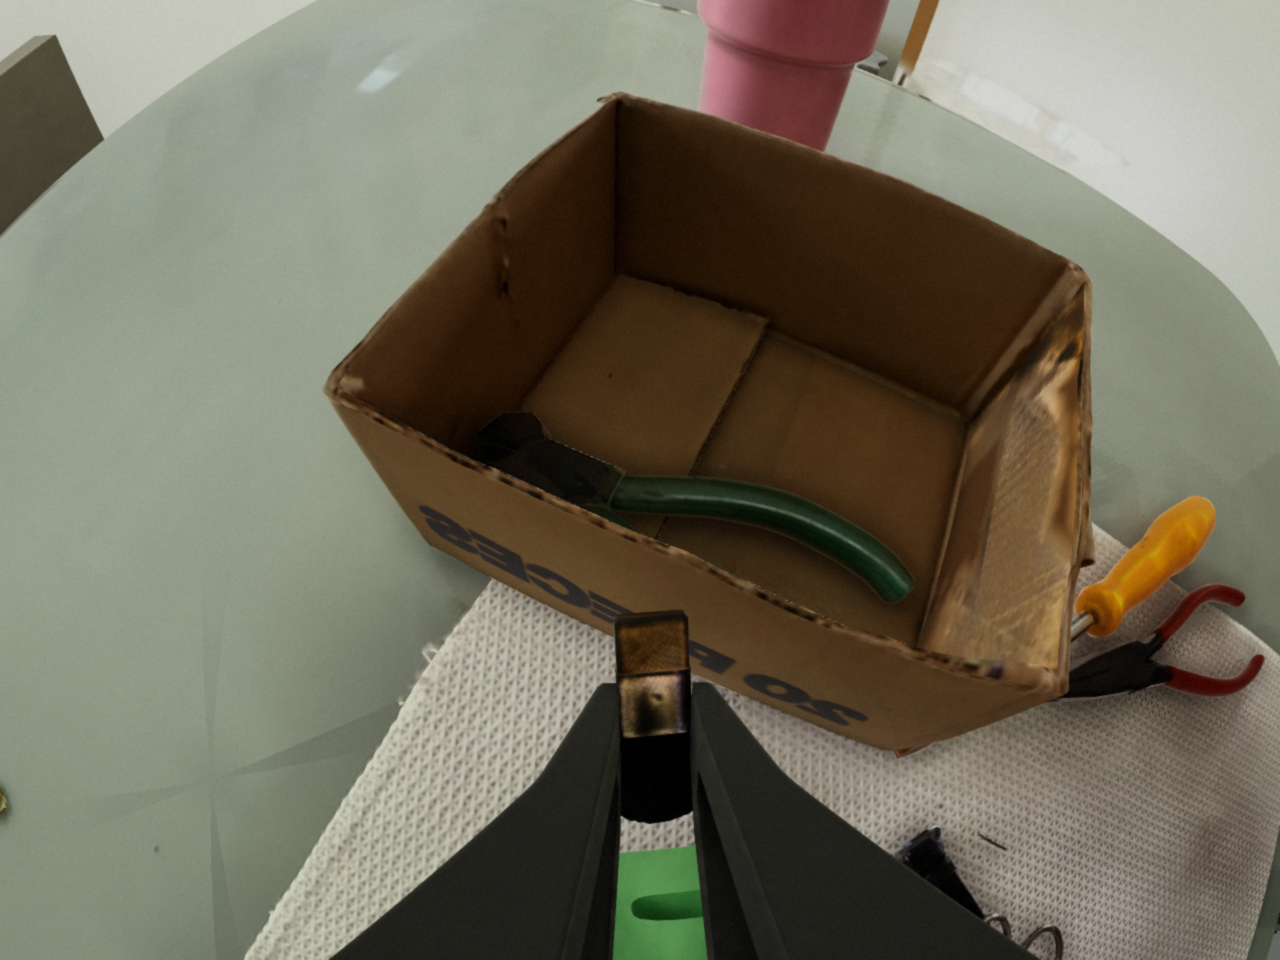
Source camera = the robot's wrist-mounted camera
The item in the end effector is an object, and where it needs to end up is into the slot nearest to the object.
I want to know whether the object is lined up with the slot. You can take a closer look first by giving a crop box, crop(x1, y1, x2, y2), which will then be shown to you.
crop(410, 400, 970, 960)
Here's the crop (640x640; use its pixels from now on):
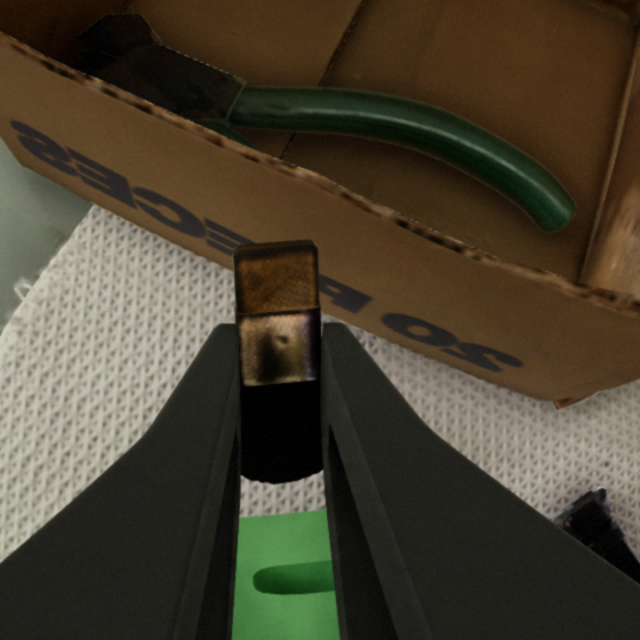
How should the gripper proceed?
Shift the object 6 mm right and 2 mm away from the camera. Then push it straight in.
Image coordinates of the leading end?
(284, 477)
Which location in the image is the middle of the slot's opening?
(316, 577)
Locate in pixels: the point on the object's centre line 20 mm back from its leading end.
(280, 373)
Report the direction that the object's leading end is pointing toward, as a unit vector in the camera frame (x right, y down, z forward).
[0.04, 0.99, 0.14]
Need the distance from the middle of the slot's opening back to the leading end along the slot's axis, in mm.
26
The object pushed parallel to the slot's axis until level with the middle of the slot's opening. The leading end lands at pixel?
(285, 584)
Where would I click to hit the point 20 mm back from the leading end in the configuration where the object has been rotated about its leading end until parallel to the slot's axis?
(283, 373)
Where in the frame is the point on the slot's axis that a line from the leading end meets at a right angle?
(319, 470)
